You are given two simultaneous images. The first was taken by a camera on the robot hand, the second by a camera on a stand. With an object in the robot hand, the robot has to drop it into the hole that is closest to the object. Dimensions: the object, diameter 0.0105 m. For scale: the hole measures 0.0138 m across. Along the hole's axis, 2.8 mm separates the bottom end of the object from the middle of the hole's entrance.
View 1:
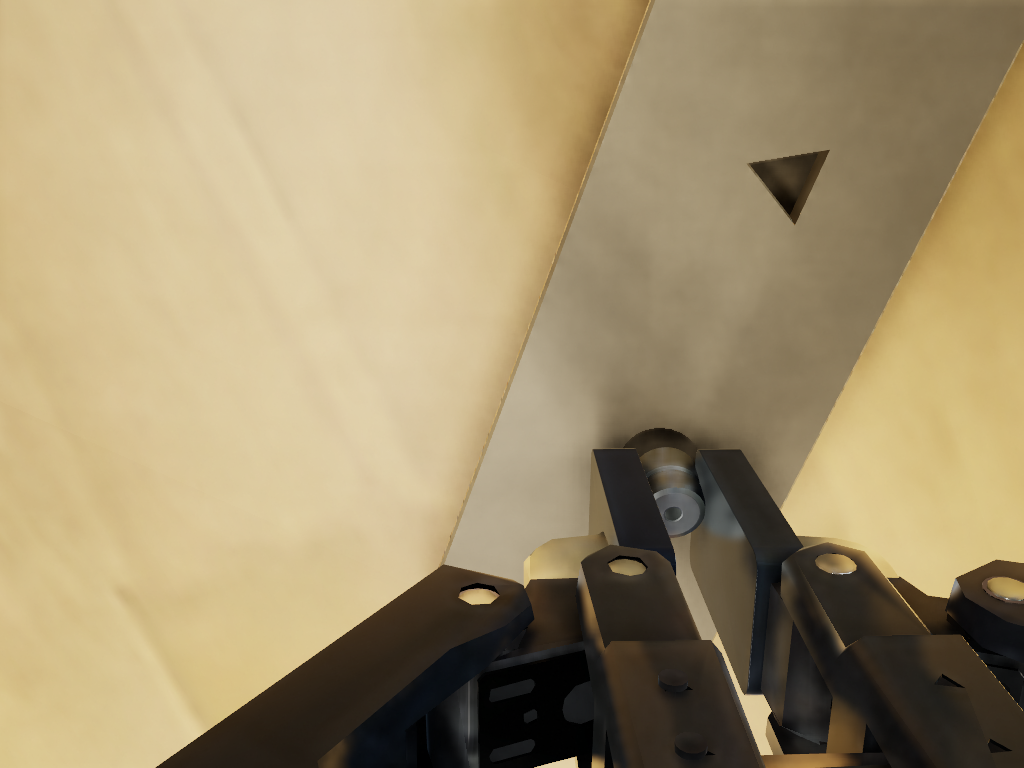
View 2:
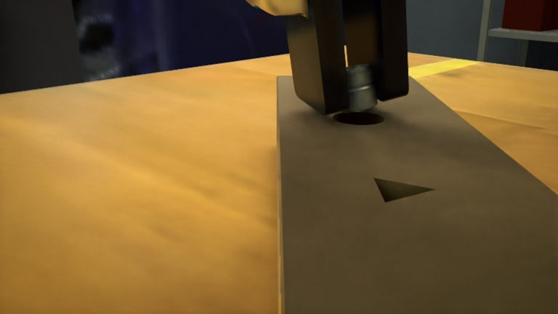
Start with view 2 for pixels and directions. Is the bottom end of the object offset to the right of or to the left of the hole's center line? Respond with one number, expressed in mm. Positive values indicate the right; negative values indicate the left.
-0.3
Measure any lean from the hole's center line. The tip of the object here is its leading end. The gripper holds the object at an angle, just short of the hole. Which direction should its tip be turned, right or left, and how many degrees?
Left, 12 degrees
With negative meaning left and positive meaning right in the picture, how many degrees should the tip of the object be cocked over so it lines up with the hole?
-12°
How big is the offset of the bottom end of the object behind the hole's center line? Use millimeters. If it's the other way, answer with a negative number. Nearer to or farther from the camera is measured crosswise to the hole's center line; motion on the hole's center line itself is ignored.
-0.5
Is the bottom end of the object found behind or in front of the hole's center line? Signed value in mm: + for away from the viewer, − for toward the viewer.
-0.5
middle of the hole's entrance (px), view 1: [660, 466]
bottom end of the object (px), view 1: [663, 472]
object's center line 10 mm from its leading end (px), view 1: [672, 510]
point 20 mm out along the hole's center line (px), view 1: [660, 525]
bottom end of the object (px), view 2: [357, 108]
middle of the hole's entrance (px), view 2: [358, 118]
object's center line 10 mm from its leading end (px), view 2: [351, 70]
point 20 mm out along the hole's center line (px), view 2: [362, 42]
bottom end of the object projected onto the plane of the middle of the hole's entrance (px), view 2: [357, 118]
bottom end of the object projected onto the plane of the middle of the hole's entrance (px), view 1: [663, 464]
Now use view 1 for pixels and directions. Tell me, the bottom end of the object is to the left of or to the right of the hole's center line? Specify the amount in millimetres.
0.5 mm right
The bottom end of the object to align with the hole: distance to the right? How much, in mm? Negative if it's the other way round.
-0.5
